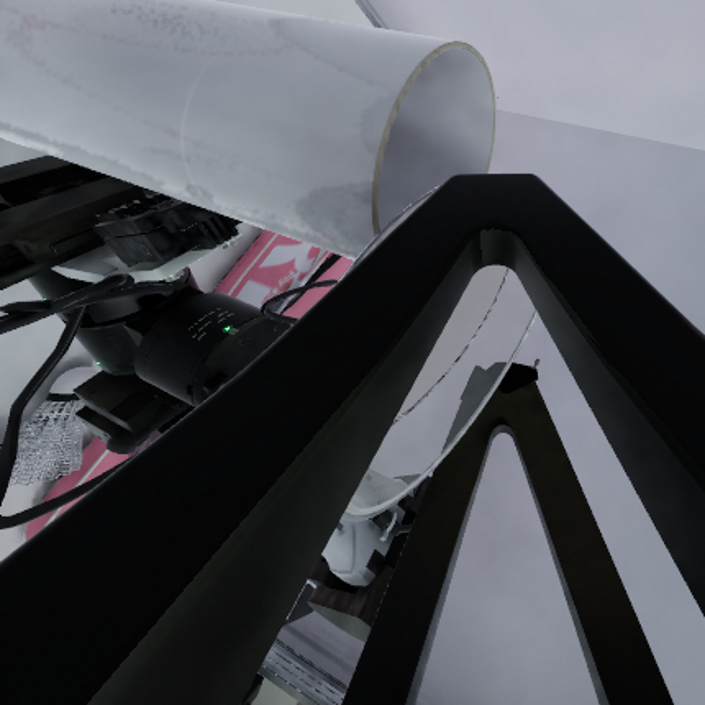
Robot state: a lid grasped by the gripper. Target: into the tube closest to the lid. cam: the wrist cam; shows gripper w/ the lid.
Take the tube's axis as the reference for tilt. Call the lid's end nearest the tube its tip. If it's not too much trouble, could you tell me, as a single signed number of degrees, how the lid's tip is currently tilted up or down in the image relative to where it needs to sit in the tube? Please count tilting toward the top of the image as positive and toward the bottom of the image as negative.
+11°

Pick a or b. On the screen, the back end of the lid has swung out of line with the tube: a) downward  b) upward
a

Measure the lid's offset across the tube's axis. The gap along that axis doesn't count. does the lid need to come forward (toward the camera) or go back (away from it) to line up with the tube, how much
back, 12 mm

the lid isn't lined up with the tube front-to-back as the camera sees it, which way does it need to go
back, away from the camera

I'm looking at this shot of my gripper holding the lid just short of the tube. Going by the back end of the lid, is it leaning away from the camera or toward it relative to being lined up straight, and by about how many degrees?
Toward the camera, 11°

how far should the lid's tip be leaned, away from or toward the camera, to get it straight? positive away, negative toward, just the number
-11°

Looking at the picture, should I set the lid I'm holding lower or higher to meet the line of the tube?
higher

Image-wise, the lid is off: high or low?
Low

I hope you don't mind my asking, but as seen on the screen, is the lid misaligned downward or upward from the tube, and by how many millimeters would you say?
Downward, 33 mm
